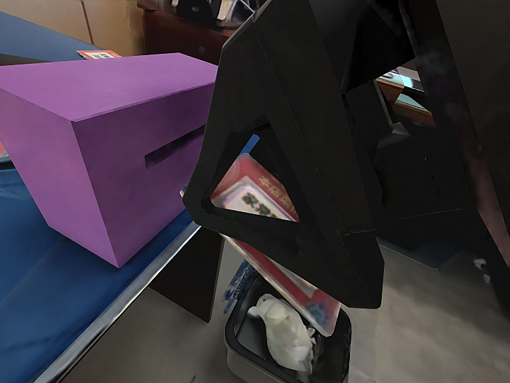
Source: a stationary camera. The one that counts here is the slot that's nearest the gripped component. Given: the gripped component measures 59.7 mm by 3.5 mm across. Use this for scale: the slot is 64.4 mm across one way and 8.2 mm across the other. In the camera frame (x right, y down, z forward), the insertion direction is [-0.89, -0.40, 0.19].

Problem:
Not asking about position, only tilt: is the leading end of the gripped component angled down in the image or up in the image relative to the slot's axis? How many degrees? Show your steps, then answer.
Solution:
Leading end at (217, 168)
30 mm back along its center line: (256, 204)
If it were straight, that would be at (265, 189)
The difference has a component of 17.6 px down in the image
At about 1.81 px/mm, that's 17.6 / 1.81 = 9.7 mm
Its tail end leans asin(9.7 / 30) = 19° that way, so its leading end points up in the image
So: 19 degrees up

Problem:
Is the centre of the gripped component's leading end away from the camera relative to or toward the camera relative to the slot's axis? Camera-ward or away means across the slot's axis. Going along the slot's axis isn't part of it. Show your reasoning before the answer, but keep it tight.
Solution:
Leading end at (217, 168), slot at (188, 139)
Gap along the axis ≈ 21.4 mm
Pushed straight in, it lands at (186, 154)
Its miss has a component of 4.0 px away from the camera
Scale that way ≈ 0.93 px/mm
Offset = 4.0 / 0.93 = 4.3 mm
So: Away

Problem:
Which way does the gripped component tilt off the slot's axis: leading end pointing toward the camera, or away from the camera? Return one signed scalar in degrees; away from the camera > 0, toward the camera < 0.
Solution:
-4
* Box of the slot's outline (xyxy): [144, 117, 218, 170]
